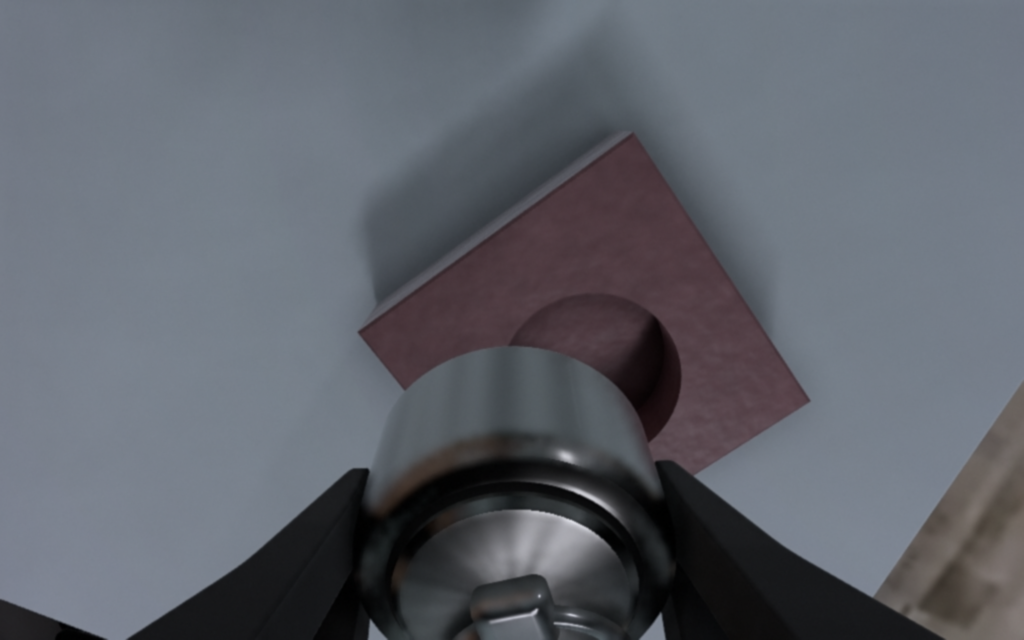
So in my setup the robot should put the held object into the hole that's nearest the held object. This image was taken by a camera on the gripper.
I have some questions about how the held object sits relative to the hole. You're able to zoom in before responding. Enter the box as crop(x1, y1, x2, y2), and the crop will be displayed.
crop(260, 50, 850, 640)
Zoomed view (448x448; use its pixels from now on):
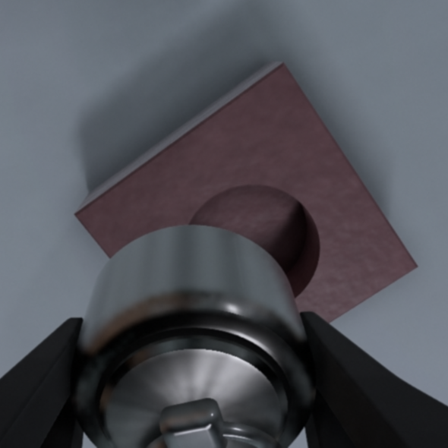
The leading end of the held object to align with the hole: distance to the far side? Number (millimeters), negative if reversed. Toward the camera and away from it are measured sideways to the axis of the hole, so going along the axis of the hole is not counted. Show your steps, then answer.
Leading end at (191, 314), hole at (251, 251)
Gap along the axis ≈ 61.8 mm
Pushed straight in, it lands at (190, 229)
Its miss has a component of 32.5 px to the near side
Scale that way ≈ 2.91 px/mm
Offset = 32.5 / 2.91 = 11.2 mm
Answer: 11.2
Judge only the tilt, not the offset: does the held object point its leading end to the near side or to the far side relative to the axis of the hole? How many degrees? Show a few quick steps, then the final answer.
If it were straight, the held object would be seen about 26° from end-on
It's seen about 36° from end-on
Its back end leans 36 - 26 = 10° to the far side, so its leading end points to the near side
Answer: Near side, 10 degrees
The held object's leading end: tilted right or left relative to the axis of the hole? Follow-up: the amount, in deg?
Right, 1 degree
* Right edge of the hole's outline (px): (319, 239)
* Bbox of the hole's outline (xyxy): [182, 184, 319, 314]
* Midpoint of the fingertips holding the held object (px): (191, 337)
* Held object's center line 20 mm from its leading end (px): (193, 379)
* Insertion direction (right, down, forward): [-0.01, -0.26, 0.97]
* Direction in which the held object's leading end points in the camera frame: [-0.01, -0.41, 0.91]
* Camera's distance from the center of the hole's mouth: 18.5 cm
